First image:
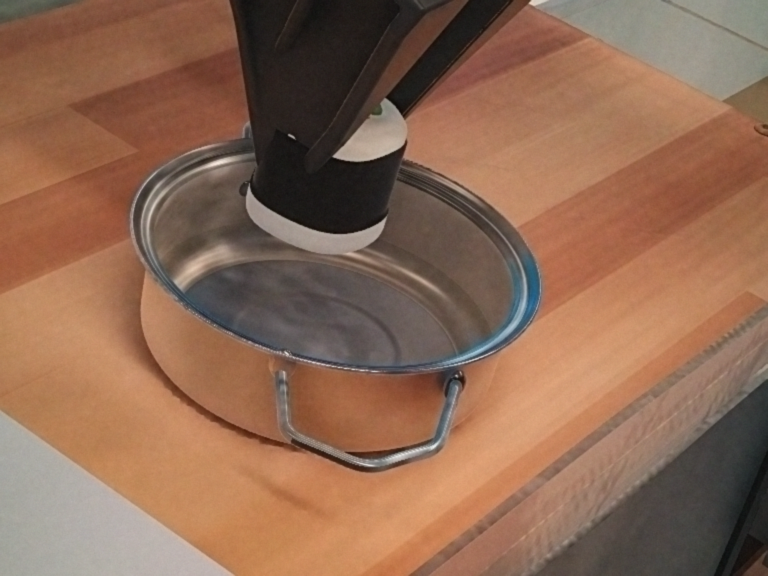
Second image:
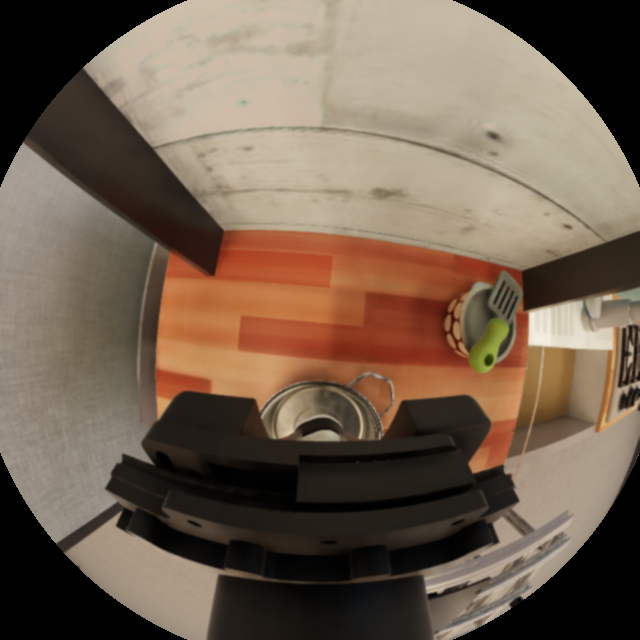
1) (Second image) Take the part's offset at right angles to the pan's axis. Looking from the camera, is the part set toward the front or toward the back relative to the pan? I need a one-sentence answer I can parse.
It is set toward the front.
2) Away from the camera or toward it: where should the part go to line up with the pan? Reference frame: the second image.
Away from it
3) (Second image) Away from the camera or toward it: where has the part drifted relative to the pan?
Toward it
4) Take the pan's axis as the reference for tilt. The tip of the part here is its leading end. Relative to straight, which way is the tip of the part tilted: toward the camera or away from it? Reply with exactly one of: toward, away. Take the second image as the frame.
toward
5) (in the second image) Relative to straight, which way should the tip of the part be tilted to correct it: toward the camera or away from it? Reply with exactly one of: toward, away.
away
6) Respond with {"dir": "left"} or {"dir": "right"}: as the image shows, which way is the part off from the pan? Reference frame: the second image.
{"dir": "right"}
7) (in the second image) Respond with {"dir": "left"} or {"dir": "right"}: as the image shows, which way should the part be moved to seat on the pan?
{"dir": "left"}
